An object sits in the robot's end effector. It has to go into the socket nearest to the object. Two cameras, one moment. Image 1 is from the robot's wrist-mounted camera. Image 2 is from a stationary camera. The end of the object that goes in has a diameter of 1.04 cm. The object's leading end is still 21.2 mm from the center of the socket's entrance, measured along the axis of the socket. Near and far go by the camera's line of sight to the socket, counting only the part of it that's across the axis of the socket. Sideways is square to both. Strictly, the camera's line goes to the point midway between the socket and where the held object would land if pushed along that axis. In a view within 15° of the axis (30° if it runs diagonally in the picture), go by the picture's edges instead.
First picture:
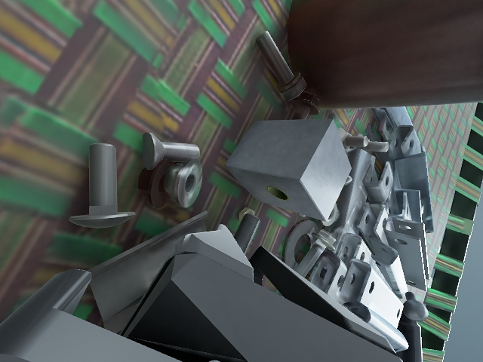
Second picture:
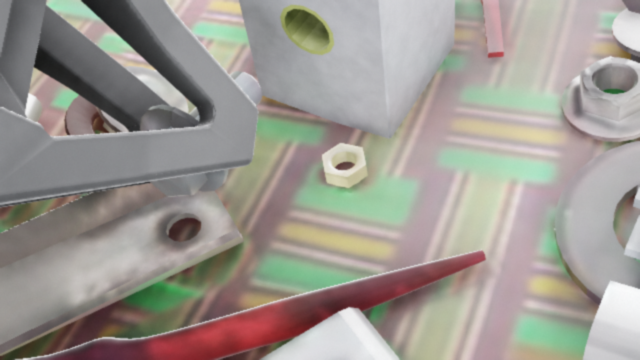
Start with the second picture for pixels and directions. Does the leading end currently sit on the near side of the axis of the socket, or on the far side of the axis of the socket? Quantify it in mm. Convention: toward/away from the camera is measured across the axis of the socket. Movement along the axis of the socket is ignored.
5.9 mm to the far side
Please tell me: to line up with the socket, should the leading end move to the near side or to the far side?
near side
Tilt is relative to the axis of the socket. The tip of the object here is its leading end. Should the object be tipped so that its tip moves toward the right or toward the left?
Its tip should move toward the left.
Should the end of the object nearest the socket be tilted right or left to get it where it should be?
left
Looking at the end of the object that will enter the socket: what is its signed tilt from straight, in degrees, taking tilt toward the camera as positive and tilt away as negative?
-6°
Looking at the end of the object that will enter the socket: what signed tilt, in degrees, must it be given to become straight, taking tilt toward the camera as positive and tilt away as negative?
6°
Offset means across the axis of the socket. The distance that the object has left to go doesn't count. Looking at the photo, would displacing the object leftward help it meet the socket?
No
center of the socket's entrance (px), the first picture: (277, 193)
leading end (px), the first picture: (252, 216)
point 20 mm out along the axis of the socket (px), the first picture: (262, 220)
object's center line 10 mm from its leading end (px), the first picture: (245, 231)
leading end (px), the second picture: (248, 85)
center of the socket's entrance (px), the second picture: (306, 30)
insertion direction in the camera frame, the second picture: [0.51, -0.71, 0.49]
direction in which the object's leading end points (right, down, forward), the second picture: [0.51, -0.63, 0.59]
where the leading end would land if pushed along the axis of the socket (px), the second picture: (291, 34)
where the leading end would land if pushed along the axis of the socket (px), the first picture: (269, 187)
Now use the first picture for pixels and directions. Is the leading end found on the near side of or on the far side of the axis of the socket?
near side
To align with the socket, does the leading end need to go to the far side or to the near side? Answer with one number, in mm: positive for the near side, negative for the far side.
-2.0
